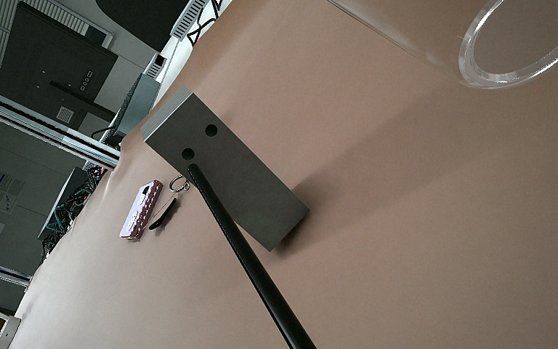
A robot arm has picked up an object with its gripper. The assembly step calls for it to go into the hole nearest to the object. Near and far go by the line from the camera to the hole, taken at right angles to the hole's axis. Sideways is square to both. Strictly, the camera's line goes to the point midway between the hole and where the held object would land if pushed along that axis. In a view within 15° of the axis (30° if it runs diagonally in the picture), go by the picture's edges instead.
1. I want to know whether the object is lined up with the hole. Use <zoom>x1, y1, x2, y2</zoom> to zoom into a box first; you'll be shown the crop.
<zoom>130, 120, 230, 220</zoom>
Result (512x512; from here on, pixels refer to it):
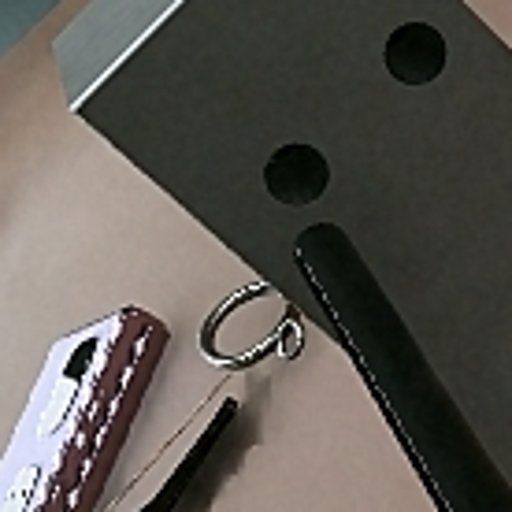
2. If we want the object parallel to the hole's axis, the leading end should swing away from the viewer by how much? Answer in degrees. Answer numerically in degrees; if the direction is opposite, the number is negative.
6
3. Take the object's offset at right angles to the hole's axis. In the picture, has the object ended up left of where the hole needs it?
Yes
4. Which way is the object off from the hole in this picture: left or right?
left
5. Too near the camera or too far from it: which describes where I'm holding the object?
Too far from it.
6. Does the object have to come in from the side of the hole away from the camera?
Yes
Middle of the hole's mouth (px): [296, 174]
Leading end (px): [322, 250]
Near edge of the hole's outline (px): [280, 147]
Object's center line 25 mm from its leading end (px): [381, 347]
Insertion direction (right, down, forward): [-0.33, -0.27, 0.91]
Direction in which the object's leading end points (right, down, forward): [-0.38, -0.36, 0.86]
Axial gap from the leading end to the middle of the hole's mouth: 26.3 mm
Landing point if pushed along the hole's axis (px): [284, 188]
